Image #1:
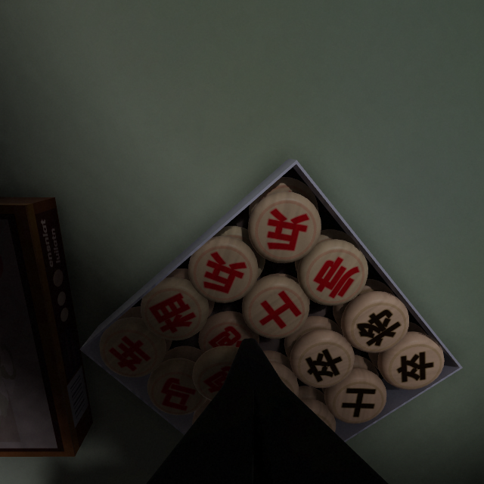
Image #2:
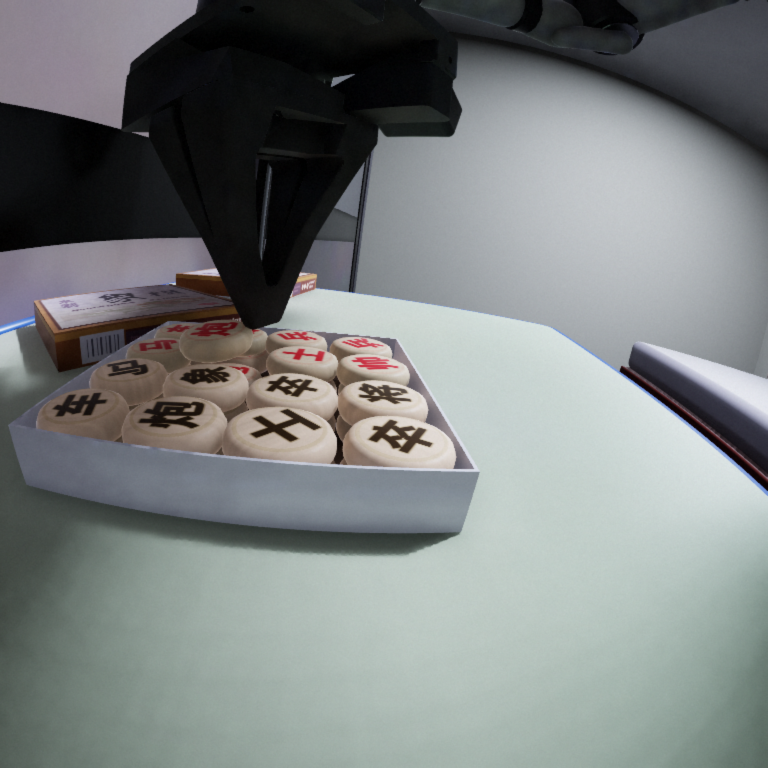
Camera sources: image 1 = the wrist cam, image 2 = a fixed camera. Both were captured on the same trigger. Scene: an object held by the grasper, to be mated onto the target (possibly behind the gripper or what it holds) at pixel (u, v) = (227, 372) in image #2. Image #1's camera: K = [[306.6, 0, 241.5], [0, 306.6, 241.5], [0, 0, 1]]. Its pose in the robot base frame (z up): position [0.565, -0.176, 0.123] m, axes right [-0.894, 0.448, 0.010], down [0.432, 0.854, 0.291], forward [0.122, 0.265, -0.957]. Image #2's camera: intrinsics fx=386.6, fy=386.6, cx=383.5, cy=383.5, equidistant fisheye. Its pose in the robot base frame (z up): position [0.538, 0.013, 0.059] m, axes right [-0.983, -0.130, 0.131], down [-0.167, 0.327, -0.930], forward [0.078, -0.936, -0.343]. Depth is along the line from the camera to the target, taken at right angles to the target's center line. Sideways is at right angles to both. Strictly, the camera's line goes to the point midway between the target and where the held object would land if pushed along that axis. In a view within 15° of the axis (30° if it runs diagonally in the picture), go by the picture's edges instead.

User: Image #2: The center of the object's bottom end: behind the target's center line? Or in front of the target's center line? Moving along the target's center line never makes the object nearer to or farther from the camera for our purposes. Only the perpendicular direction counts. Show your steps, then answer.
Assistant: Image #2: leading end at (217, 350), target at (227, 372)
Image #1: leading end at (226, 366), target at (228, 344)
Let g be the gap along the axis, d the offset away from image #2's camera, and s the offset to the right in image #2
s ≈ -3.7 mm
In image #2 it looks 7.7 mm out along the axis: 0.94 g + 0.34 d = 7.7
In image #1 it looks -0.2 mm across the axis (right is positive): -0.87 d + 0.5 s = -0.2
Solving: g = 8.9 mm, d = -1.9 mm
Answer: in front
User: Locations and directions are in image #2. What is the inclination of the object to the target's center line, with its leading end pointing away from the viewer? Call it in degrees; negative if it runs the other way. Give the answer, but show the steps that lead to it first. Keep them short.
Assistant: If it were straight, the object would be seen about 73° from end-on
It's seen about 69° from end-on
Its rear end leans 73 - 69 = 4° toward the viewer, so its leading end points away from the viewer
Answer: +4
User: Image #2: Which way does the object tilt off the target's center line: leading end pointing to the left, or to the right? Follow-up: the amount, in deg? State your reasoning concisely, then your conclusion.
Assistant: Leading end at (217, 350)
10 mm back along its center line: (214, 323)
If it were straight, that would be at (217, 323)
The difference has a component of 3.4 px to the left
At about 2.81 px/mm, that's 3.4 / 2.81 = 1.2 mm
Its rear end leans asin(1.2 / 10) = 7° that way, so its leading end points to the right
Answer: right, 7°
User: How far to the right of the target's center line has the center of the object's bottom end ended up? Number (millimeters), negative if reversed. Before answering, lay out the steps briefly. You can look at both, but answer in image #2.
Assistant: Leading end at (217, 350), target at (227, 372)
Gap along the axis ≈ 8.8 mm
Pushed straight on, it lands at (217, 374)
Its miss has a component of 10.0 px to the left
Scale that way ≈ 2.67 px/mm
Offset = 10.0 / 2.67 = 3.7 mm
Answer: -3.7
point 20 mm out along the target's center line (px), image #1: (226, 378)
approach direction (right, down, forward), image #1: [-0.01, -0.29, 0.96]
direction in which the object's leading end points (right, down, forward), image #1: [-0.01, -0.43, 0.90]
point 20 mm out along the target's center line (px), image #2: (228, 318)
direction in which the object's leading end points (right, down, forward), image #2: [-0.05, 0.89, 0.45]
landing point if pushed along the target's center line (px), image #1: (227, 353)
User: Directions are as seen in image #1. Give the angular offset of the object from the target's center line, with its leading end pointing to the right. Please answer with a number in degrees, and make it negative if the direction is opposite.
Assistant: 0
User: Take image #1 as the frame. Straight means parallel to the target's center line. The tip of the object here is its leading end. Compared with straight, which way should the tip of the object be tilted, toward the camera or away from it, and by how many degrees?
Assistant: Away from the camera, 8°
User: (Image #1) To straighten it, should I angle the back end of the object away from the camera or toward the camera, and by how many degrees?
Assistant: Toward the camera, 8 degrees
